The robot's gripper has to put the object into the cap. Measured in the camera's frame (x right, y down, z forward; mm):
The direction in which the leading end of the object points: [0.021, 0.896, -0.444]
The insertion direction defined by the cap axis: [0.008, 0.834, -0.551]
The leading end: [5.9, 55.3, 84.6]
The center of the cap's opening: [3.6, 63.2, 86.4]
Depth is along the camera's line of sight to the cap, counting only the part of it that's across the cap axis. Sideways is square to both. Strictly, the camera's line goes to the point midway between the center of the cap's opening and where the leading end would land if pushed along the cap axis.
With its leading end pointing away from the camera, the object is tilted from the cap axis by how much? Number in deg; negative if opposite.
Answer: 7

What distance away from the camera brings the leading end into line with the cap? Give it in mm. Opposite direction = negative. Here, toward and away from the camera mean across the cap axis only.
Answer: 5.8

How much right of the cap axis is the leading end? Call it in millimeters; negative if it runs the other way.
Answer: 2.5
